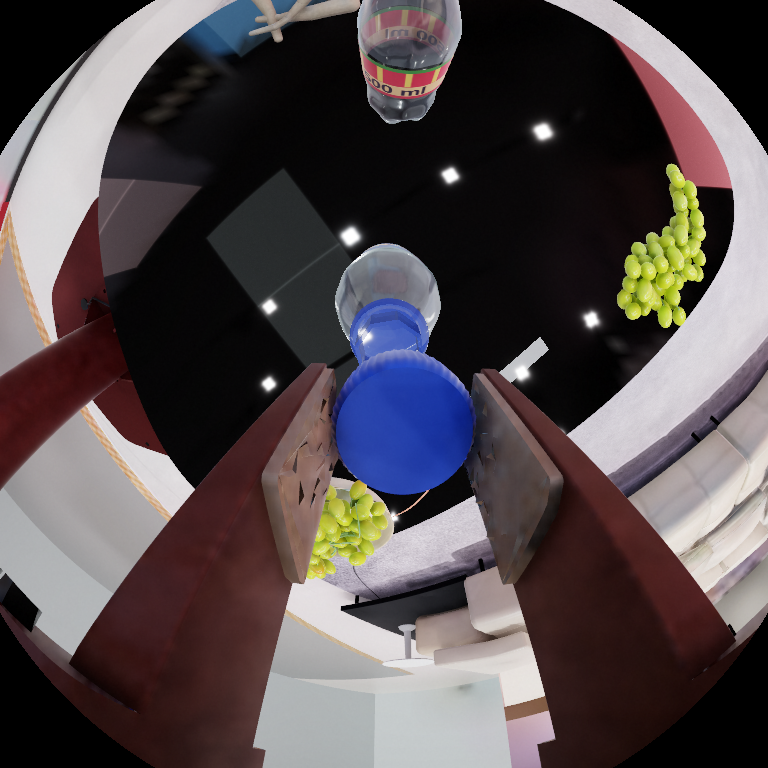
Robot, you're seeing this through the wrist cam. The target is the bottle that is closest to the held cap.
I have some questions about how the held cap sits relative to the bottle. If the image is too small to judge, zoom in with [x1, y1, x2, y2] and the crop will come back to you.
[260, 290, 520, 550]
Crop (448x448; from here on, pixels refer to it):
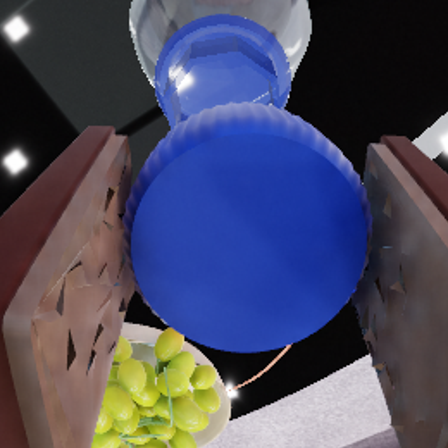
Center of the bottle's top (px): [223, 108]
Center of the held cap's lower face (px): [243, 209]
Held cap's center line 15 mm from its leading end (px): [249, 248]
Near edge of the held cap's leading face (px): [236, 101]
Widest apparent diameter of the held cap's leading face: 212 px
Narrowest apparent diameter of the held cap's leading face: 201 px
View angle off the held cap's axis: 18 degrees
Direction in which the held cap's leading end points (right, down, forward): [0.01, -0.22, 0.98]
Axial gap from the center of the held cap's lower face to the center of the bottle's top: 37.2 mm
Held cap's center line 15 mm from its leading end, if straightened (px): [249, 278]
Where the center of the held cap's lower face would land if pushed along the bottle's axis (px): [235, 108]

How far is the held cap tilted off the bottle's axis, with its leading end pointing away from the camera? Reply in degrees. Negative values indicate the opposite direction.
15

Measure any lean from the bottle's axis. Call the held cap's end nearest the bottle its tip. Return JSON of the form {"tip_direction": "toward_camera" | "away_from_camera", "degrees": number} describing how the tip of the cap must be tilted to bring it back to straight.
{"tip_direction": "toward_camera", "degrees": 15}

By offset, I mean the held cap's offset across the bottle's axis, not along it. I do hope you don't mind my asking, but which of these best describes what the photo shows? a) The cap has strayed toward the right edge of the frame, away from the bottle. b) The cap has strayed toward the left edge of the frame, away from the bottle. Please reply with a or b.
a

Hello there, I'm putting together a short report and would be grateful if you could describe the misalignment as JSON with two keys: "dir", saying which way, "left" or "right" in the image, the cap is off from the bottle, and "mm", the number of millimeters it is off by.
{"dir": "right", "mm": 2.3}
